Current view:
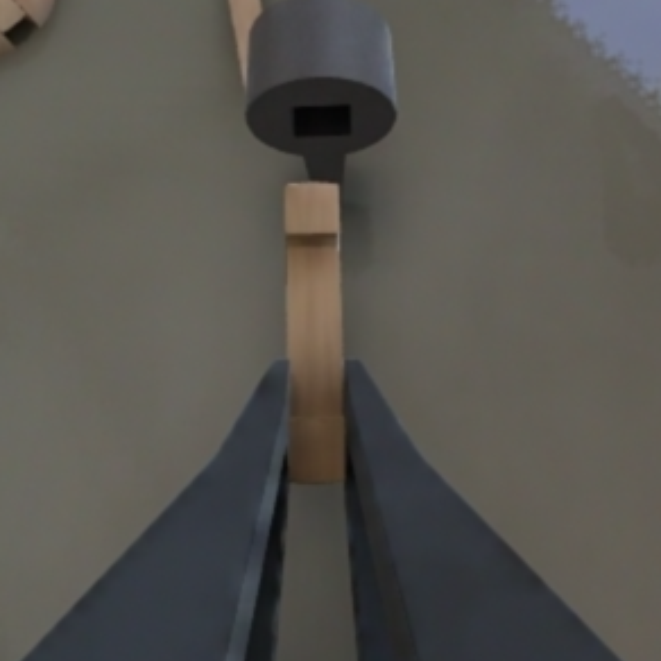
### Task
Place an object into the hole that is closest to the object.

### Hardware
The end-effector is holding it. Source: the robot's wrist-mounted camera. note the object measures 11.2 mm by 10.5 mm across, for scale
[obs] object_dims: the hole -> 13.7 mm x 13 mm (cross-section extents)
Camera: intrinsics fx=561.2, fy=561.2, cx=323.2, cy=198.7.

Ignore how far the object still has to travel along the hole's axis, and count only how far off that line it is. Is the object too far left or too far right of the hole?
left
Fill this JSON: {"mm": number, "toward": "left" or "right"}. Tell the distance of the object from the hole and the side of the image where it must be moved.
{"mm": 2.5, "toward": "right"}
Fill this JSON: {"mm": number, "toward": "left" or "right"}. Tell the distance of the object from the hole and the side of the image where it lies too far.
{"mm": 2.5, "toward": "left"}
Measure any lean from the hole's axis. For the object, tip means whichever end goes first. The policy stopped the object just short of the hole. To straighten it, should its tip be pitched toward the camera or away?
Its tip should be pitched away from the camera.
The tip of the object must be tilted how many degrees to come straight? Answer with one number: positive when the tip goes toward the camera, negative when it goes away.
-8°
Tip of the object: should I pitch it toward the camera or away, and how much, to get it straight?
Away, 8°
